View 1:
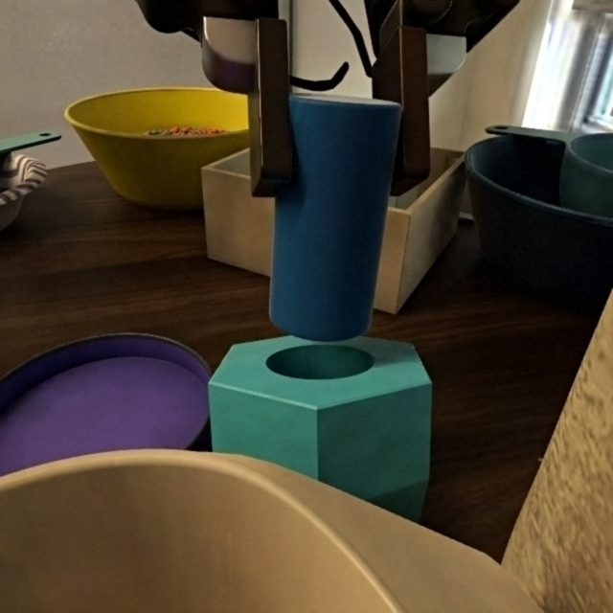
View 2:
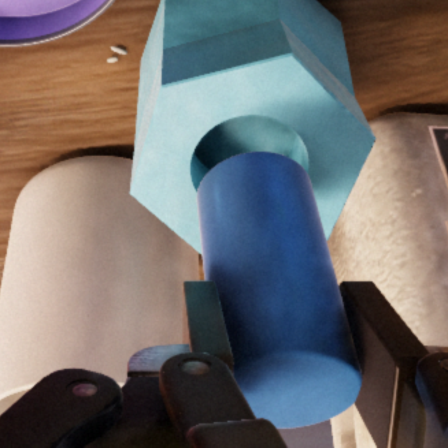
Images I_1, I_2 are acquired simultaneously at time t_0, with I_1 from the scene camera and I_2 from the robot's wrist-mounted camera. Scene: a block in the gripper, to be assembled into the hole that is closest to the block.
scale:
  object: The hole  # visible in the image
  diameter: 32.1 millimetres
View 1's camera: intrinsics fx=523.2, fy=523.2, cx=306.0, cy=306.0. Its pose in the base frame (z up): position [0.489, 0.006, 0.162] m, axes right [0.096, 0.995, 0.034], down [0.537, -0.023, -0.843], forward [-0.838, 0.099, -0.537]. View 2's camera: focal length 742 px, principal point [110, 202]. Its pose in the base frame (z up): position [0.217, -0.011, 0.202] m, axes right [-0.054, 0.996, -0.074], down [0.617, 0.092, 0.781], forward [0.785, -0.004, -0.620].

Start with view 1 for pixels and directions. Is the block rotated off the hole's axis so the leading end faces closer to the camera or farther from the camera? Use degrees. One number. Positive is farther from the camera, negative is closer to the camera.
12
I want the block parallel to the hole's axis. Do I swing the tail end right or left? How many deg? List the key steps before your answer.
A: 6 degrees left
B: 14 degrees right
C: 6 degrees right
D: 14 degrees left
Leading end at [319, 318]
50 mm back along its center line: [337, 138]
If it were straight, that would be at [316, 137]
The difference has a component of 20.3 px right
At about 3.87 px/mm, that's 20.3 / 3.87 = 5.2 mm
Its tail end leans asin(5.2 / 50) = 6° that way, so its leading end points left
=> A
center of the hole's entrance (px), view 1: [320, 360]
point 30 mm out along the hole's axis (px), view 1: [318, 259]
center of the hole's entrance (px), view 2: [248, 168]
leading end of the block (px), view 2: [253, 192]
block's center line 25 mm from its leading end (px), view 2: [266, 265]
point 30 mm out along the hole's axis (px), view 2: [259, 228]
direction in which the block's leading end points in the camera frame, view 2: [0.01, -0.70, 0.71]
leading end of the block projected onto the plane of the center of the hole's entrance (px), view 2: [248, 168]
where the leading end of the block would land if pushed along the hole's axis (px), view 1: [320, 360]
